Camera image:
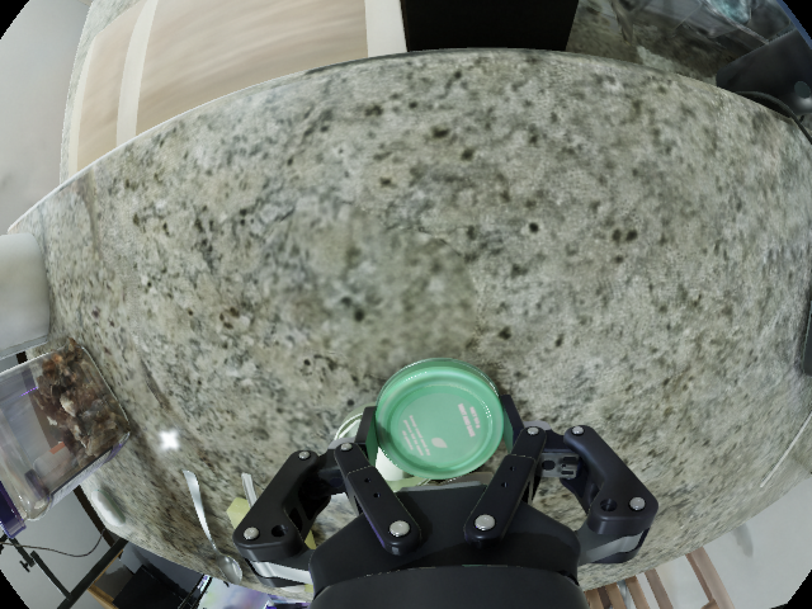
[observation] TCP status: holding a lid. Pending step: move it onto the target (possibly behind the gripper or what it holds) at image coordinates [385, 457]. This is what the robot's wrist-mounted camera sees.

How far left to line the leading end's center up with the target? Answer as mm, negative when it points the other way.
28.4
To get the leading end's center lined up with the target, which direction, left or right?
Left
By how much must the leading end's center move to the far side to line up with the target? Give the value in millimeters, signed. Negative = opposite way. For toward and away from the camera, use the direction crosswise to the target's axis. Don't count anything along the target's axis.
35.5
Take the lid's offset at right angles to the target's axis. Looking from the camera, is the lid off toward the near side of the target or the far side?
Near side
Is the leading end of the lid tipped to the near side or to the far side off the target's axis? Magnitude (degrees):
Far side, 2°
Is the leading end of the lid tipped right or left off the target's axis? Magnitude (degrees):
Left, 1°
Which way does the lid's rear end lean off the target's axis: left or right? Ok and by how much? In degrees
Right, 1°
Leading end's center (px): (439, 417)
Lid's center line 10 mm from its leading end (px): (439, 426)
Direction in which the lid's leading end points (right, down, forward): [0.07, -0.18, 0.98]
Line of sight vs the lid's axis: 30°
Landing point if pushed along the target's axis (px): (439, 414)
